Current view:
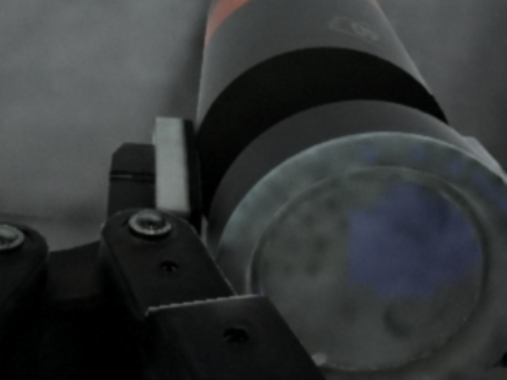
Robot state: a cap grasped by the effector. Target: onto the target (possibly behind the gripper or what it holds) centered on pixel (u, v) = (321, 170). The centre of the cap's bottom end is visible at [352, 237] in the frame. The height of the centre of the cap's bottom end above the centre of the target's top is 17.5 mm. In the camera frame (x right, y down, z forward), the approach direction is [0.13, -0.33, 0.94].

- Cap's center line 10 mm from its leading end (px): [369, 273]
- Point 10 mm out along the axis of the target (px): [327, 199]
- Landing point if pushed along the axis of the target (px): [339, 183]
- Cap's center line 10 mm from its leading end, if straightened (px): [361, 274]
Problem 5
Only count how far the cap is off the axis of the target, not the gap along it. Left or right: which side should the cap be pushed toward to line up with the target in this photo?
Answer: left
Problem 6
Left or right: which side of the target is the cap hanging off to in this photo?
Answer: right
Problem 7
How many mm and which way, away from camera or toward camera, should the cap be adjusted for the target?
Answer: 2.7 mm toward the camera.
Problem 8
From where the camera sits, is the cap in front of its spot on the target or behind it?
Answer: behind
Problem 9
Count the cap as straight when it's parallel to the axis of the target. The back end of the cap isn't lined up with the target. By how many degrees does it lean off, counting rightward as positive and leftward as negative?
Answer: +6°
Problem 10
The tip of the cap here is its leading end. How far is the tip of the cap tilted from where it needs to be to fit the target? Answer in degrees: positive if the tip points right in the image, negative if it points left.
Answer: -6°
